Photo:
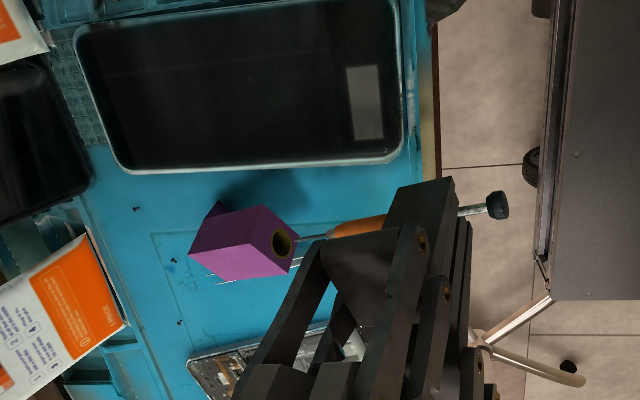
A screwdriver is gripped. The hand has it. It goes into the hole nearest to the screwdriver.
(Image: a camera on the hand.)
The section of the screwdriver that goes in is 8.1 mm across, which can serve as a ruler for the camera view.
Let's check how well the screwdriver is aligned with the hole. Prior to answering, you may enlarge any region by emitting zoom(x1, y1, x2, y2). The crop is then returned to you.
zoom(260, 200, 370, 310)
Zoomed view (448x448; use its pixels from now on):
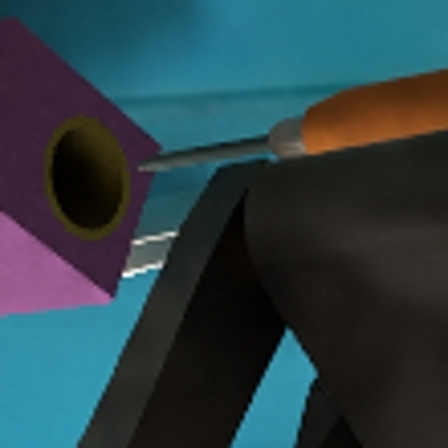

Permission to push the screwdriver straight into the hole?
No. Swing the screwdriver's back end 5° to the near side, pivoting on its leading end. Then push it straight in.
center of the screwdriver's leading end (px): (137, 165)
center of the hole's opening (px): (87, 177)
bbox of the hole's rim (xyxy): [50, 126, 123, 230]
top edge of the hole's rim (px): (78, 125)
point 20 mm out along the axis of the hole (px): (213, 155)
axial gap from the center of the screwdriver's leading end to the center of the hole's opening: 8.3 mm
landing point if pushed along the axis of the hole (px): (86, 174)
